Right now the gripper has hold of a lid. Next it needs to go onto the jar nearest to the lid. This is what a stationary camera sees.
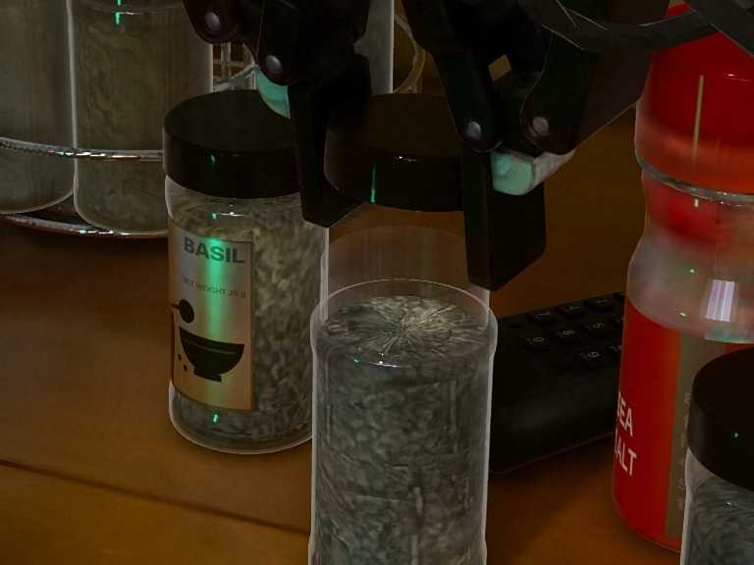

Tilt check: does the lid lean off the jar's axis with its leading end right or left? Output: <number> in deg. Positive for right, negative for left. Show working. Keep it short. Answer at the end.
Leading end at (420, 176)
10 mm back along its center line: (423, 135)
If it were straight, that would be at (421, 136)
The difference has a component of 2.0 px right
At about 4.38 px/mm, that's 2.0 / 4.38 = 0.5 mm
Its rear end leans asin(0.5 / 10) = 3° that way, so its leading end points left
=> -3

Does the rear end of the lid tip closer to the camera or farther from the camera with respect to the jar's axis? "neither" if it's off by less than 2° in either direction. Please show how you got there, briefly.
If it were straight, the lid would be seen about 66° from end-on
It's seen about 69° from end-on
Its rear end leans 69 - 66 = 3° farther from the camera, so its leading end points closer to the camera
=> farther

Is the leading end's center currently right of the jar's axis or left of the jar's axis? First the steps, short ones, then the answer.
Leading end at (420, 176), jar at (404, 317)
Gap along the axis ≈ 35.6 mm
Pushed straight on, it lands at (416, 314)
Its miss has a component of 12.1 px right
Scale that way ≈ 4.23 px/mm
Offset = 12.1 / 4.23 = 2.9 mm
=> right
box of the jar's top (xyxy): [311, 276, 497, 360]
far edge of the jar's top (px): (405, 276)
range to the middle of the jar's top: 58.8 cm
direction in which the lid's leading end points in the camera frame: [-0.07, 0.92, 0.39]
